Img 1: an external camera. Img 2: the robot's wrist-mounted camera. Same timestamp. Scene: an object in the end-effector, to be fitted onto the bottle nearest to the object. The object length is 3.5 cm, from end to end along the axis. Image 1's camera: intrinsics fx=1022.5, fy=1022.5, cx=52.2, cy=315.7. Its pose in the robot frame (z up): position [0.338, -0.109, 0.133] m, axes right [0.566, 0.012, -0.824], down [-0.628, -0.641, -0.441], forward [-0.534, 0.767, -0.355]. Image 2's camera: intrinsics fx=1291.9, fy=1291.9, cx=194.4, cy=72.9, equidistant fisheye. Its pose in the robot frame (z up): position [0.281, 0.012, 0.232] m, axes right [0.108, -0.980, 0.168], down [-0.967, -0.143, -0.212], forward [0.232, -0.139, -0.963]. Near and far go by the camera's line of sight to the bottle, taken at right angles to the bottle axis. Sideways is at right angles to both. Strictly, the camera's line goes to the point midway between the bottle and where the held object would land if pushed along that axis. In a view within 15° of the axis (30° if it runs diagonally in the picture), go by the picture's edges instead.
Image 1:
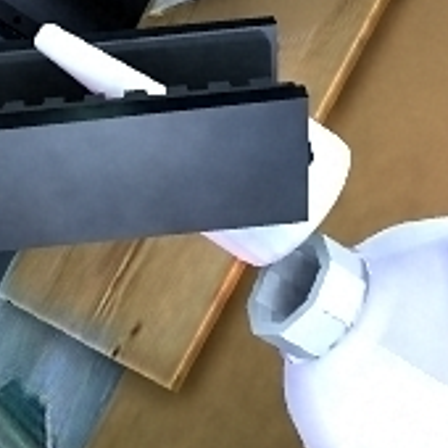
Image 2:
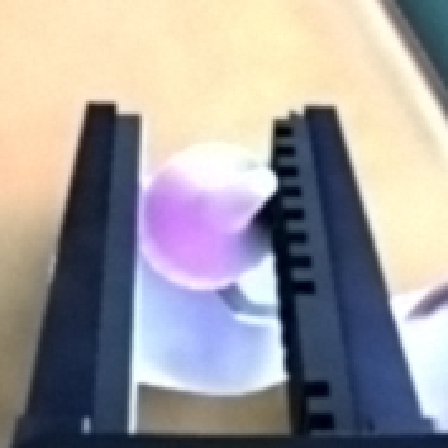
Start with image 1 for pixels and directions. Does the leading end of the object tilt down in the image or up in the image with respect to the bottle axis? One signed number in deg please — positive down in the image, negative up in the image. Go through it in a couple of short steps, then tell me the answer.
Leading end at [299, 205]
30 mm back along its center line: [80, 57]
If it were straight, that would be at [78, 62]
The difference has a component of 5.2 px up in the image
At about 10.2 px/mm, that's 5.2 / 10.2 = 0.5 mm
Its tail end leans asin(0.5 / 30) = 1° that way, so its leading end points down in the image
Answer: 1

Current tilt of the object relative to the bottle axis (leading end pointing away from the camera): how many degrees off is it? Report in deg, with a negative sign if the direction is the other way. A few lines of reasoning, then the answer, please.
If it were straight, the object would be seen about 61° from end-on
It's seen about 61° from end-on
Its tail end leans 61 - 61 = 0°
Answer: 0

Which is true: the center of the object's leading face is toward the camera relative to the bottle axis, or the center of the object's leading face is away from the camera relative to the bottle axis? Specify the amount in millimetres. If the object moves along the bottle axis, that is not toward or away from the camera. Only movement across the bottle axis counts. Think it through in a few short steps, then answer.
Image 1: leading end at [299, 205], bottle at [286, 283]
Image 2: leading end at [200, 222], bottle at [269, 267]
Let g be the gap along the axis, d the offset away from image 1's camera, and s the offset downward in image 1
s ≈ -7.8 mm
In image 1 it looks 3.5 mm out along the axis: 0.86 g + 0.52 d + 0.02 s = 3.5
In image 2 it looks -6.5 mm out along the axis: 0.23 g - 0.97 d + 0.01 s = -6.5
Solving: g = 0.2 mm, d = 6.7 mm
Answer: 6.7 mm away
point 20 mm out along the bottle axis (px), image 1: [137, 192]
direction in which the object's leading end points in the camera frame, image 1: [0.82, 0.46, 0.35]
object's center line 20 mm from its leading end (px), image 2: [230, 201]
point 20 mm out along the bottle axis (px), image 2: [310, 254]
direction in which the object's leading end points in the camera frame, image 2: [-0.16, 0.23, 0.96]
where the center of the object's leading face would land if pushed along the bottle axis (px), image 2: [200, 222]
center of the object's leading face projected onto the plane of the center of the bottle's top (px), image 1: [300, 206]

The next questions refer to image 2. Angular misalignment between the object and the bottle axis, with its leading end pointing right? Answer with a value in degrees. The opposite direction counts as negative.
1
